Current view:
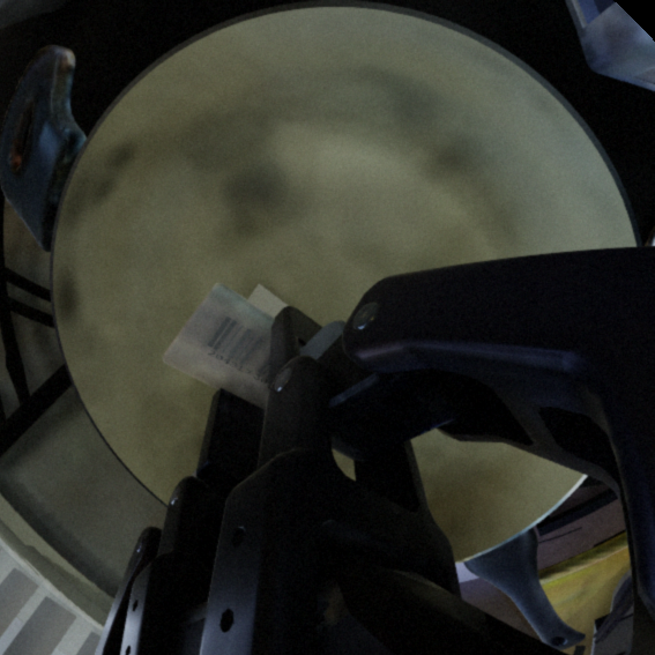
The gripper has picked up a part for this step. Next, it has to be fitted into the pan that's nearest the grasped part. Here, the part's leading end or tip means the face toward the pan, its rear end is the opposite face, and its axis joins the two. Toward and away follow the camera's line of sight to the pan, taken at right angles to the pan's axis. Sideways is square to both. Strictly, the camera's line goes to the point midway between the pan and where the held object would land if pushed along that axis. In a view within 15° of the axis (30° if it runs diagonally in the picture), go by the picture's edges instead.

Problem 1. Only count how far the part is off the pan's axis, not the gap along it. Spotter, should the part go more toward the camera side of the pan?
No

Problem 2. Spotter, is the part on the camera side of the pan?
Yes

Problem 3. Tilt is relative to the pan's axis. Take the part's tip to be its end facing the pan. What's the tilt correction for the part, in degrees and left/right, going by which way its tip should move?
24° right

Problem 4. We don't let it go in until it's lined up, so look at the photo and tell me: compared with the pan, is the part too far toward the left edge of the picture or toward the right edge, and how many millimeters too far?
Toward the left edge, 8.4 mm

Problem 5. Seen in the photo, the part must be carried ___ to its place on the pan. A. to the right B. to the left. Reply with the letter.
A

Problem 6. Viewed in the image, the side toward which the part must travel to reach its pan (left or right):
Right
